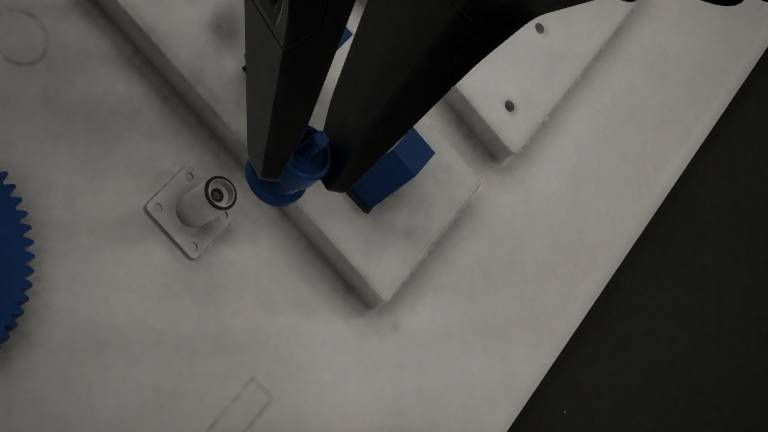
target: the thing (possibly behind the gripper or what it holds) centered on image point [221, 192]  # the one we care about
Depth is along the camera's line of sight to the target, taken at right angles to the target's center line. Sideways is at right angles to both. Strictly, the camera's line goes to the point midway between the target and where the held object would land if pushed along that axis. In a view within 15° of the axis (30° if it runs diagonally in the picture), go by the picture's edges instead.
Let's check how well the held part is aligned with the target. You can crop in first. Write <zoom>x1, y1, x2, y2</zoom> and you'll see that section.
<zoom>130, 110, 330, 310</zoom>
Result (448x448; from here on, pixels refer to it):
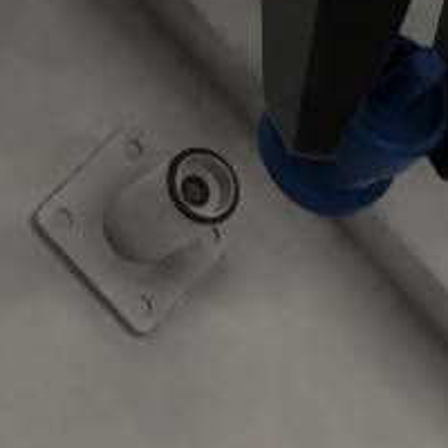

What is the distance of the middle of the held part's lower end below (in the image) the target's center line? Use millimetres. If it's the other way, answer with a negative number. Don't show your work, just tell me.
3.2

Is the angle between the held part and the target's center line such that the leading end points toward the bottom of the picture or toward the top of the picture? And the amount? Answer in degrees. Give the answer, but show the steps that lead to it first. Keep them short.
Leading end at (321, 150)
20 mm back along its center line: (419, 71)
If it were straight, that would be at (429, 85)
The difference has a component of 17.2 px toward the top of the picture
At about 10.8 px/mm, that's 17.2 / 10.8 = 1.6 mm
Its back end leans asin(1.6 / 20) = 5° that way, so its leading end points toward the bottom of the picture
Answer: Down, 5 degrees

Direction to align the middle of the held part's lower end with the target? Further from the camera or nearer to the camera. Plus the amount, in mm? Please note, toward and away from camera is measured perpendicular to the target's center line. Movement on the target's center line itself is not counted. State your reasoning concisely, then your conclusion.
Leading end at (321, 150), target at (205, 184)
Gap along the axis ≈ 24.9 mm
Pushed straight on, it lands at (201, 223)
Its miss has a component of 23.8 px nearer to the camera
Scale that way ≈ 8.1 px/mm
Offset = 23.8 / 8.1 = 2.9 mm
Answer: Further, 2.9 mm

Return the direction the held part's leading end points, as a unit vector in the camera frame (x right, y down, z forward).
[-0.51, 0.35, 0.79]

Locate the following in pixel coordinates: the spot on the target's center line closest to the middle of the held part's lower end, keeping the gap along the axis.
(325, 110)

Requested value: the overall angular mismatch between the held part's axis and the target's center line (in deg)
5 degrees
